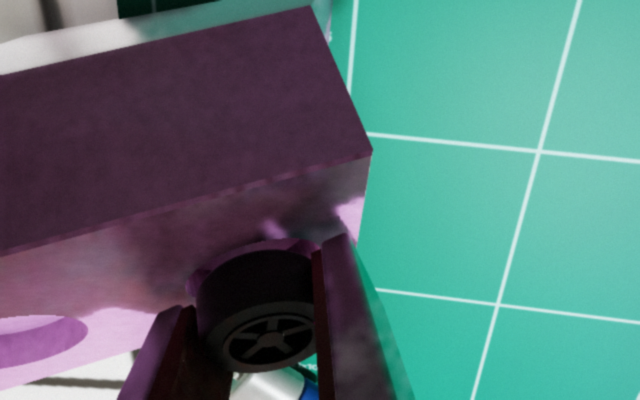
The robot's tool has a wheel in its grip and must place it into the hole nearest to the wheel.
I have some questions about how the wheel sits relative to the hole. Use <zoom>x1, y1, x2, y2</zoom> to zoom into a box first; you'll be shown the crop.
<zoom>120, 140, 380, 400</zoom>
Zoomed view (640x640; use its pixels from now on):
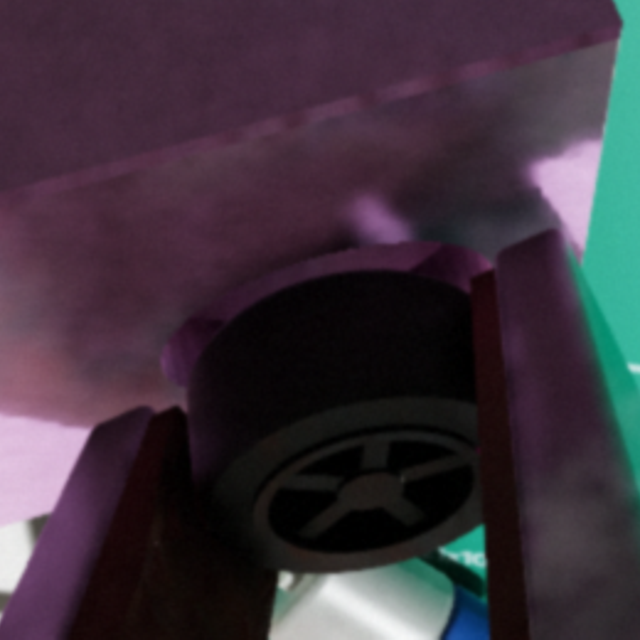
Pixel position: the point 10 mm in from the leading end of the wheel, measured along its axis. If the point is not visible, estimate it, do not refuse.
(368, 479)
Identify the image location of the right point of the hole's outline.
(494, 276)
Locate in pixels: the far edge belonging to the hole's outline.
(347, 377)
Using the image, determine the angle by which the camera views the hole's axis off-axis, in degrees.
69 degrees
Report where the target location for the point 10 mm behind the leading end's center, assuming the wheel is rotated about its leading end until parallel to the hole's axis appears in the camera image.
(382, 491)
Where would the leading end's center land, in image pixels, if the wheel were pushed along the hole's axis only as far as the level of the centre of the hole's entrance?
(334, 322)
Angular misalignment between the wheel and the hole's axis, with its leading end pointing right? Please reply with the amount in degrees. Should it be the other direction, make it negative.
4
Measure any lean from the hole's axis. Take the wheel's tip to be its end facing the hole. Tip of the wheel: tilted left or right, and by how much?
Right by 4°
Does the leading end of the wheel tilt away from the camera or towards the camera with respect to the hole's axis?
Away
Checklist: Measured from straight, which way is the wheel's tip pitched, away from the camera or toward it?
The tip is pitched 16° away from the camera.
